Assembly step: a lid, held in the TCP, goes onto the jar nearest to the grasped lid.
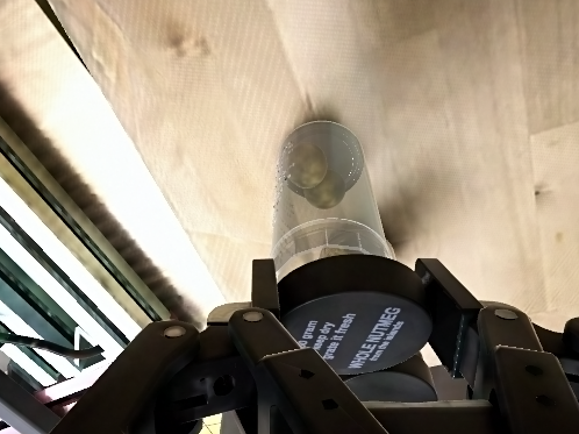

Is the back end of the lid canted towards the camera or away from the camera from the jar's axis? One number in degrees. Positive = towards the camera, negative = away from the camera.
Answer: -12
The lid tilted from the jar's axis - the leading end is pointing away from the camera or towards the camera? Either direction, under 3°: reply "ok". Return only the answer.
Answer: Towards
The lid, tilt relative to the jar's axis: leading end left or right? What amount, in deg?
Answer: 1° left
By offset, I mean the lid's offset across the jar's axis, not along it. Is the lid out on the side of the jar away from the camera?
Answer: No
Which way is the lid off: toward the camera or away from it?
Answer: Toward the camera, 6.7 mm.
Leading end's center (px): (346,302)
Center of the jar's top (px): (332,293)
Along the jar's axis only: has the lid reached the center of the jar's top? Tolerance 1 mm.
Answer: No
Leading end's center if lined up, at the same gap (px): (335,317)
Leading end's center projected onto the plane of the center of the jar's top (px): (342,278)
